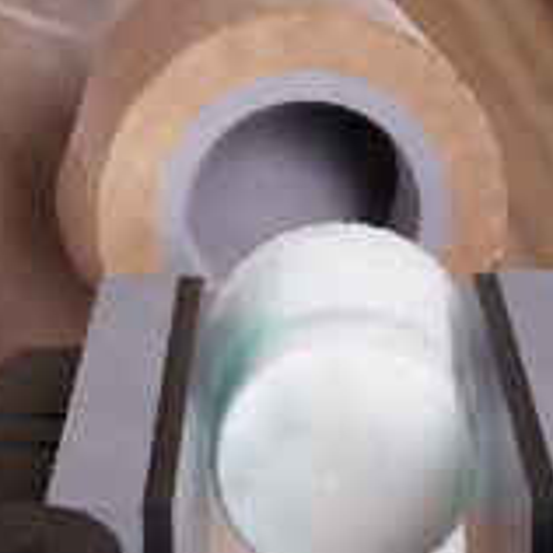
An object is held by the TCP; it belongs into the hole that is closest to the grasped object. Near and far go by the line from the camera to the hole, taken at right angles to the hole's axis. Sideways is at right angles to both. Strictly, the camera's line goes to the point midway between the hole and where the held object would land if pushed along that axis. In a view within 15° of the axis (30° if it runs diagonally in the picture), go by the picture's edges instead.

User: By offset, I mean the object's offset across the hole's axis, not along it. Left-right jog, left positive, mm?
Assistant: -1.5 mm
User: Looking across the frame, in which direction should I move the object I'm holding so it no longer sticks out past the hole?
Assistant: To the right.
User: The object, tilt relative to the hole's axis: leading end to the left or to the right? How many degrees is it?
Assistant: right, 7 degrees
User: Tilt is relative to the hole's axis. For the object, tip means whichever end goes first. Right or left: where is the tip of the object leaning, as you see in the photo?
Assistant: right
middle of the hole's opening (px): (303, 216)
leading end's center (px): (338, 351)
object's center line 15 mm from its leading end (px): (343, 436)
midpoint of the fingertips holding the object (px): (339, 451)
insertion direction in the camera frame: [-0.15, -0.21, 0.97]
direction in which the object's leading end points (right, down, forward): [-0.03, -0.24, 0.97]
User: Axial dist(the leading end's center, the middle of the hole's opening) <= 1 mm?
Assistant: no
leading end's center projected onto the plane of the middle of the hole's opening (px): (285, 220)
